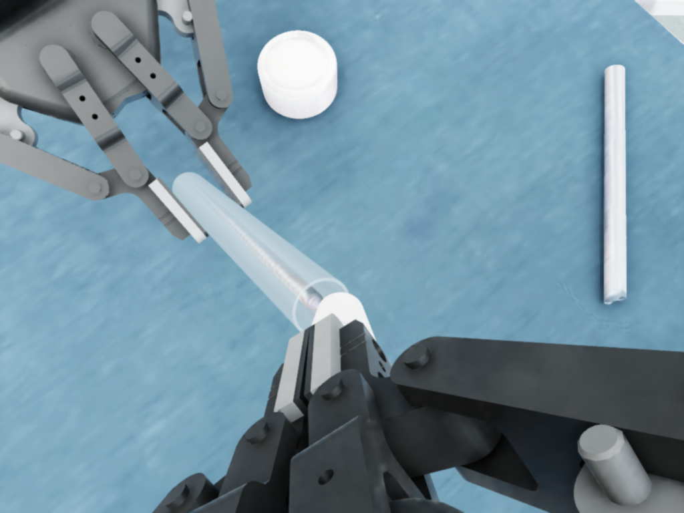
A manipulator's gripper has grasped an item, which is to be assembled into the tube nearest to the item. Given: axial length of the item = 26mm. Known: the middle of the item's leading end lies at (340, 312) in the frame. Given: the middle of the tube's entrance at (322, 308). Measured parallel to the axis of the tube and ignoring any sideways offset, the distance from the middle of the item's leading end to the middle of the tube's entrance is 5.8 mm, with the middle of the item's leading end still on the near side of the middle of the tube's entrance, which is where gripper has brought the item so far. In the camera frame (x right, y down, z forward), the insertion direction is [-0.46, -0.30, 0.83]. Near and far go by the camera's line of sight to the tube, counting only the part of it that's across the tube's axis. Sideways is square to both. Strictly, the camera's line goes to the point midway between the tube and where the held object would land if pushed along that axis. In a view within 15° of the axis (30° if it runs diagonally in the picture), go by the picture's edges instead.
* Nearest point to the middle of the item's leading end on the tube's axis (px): (330, 315)
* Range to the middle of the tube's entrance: 17.9 cm
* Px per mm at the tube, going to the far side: 2.5
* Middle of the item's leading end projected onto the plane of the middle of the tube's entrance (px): (332, 306)
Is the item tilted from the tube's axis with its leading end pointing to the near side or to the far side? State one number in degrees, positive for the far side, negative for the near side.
19
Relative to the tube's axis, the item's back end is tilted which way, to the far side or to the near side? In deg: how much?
Near side, 19°
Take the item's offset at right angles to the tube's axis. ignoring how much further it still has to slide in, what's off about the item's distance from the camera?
it's too far
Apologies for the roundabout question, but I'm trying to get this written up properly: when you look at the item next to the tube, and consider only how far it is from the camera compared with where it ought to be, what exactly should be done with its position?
Move it closer to the camera
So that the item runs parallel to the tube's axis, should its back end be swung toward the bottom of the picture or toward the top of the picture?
Up
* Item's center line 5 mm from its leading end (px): (340, 319)
